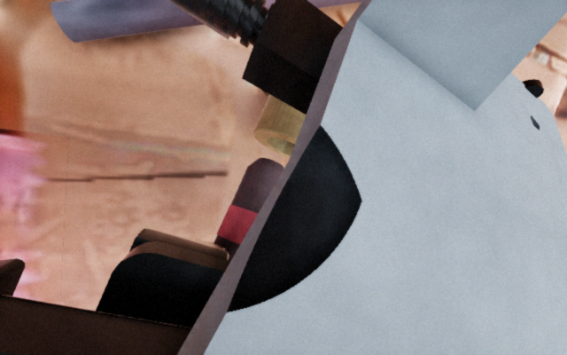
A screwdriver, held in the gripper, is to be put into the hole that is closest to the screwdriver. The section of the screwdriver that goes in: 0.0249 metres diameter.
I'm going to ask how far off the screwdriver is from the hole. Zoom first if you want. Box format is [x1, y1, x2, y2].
[190, 110, 370, 290]
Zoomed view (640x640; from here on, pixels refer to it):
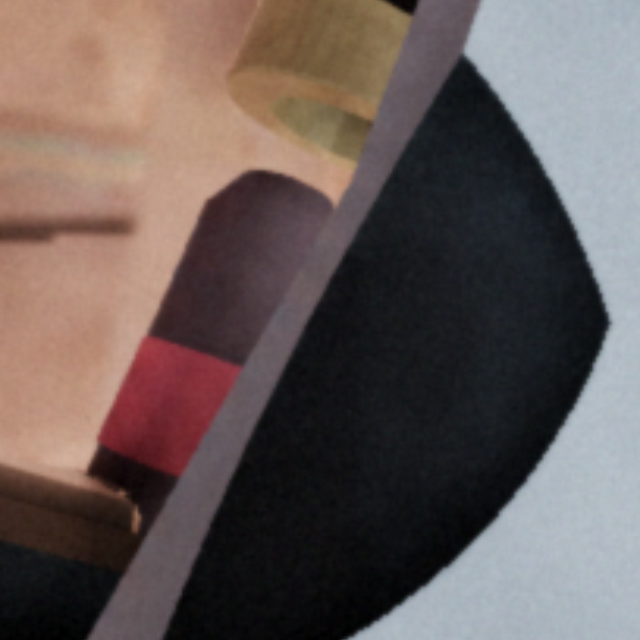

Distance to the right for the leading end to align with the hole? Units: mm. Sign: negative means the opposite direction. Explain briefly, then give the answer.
Leading end at (288, 190), hole at (346, 137)
Gap along the axis ≈ 12.7 mm
Pushed straight in, it lands at (317, 121)
Its miss has a component of 32.5 px to the left
Scale that way ≈ 5.9 px/mm
Offset = 32.5 / 5.9 = 5.5 mm
=> +5.5

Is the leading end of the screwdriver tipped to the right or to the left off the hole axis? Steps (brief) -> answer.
Leading end at (288, 190)
30 mm back along its center line: (224, 363)
If it were straight, that would be at (217, 361)
The difference has a component of 7.2 px to the right
At about 6.31 px/mm, that's 7.2 / 6.31 = 1.1 mm
Its back end leans asin(1.1 / 30) = 2° that way, so its leading end points to the left
=> Left

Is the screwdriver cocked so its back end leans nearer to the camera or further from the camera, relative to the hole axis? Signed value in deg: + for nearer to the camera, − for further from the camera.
+5
